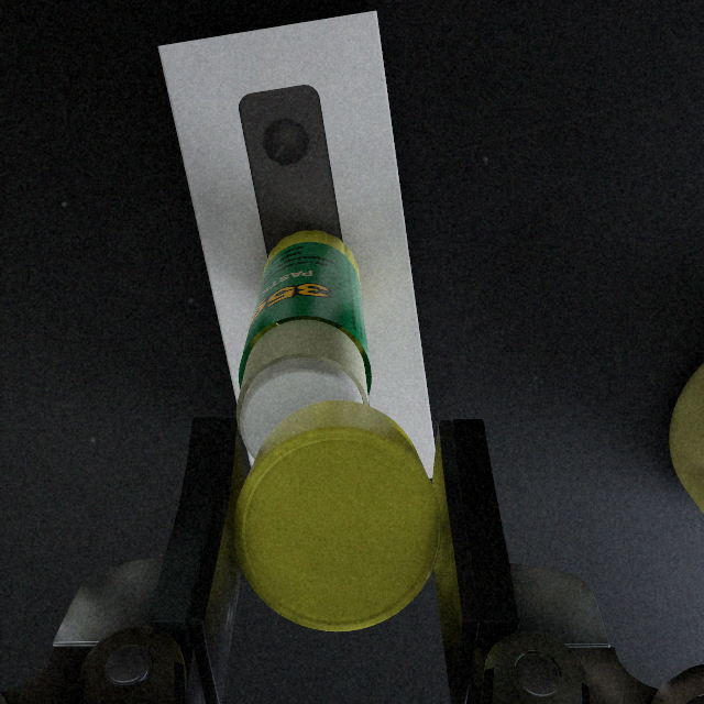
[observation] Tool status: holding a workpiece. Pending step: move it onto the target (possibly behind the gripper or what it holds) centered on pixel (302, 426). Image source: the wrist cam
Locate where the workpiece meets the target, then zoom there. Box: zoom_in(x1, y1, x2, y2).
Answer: zoom_in(170, 310, 550, 690)
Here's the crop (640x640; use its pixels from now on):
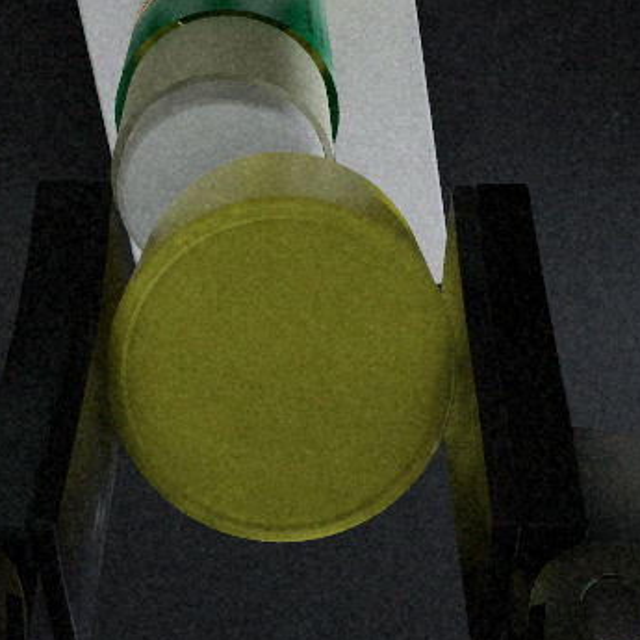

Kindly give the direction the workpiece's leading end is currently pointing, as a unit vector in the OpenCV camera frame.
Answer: [-0.02, -0.07, 1.00]

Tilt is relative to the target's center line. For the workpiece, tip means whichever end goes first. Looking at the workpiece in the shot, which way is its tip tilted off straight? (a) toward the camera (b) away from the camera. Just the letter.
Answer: b

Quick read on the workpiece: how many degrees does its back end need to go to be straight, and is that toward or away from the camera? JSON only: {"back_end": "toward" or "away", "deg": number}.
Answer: {"back_end": "away", "deg": 17}

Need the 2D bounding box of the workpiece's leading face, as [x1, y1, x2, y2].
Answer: [137, 151, 426, 436]

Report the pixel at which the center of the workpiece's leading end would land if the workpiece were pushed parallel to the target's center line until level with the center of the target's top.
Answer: [280, 211]

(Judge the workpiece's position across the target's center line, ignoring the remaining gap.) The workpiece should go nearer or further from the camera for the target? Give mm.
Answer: Nearer, 1.9 mm.

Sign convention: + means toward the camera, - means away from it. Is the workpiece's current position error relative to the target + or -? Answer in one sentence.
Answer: The error is -.

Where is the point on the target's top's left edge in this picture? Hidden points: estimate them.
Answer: [114, 194]

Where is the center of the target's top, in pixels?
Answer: [222, 196]

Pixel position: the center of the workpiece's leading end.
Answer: [282, 295]

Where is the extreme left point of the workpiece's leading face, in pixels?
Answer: [136, 292]

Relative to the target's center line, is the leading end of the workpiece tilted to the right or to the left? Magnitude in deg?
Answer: 1° right

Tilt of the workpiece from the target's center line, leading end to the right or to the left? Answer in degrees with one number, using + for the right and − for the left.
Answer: +1

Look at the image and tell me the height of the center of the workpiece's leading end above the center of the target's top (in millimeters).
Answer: 19.6
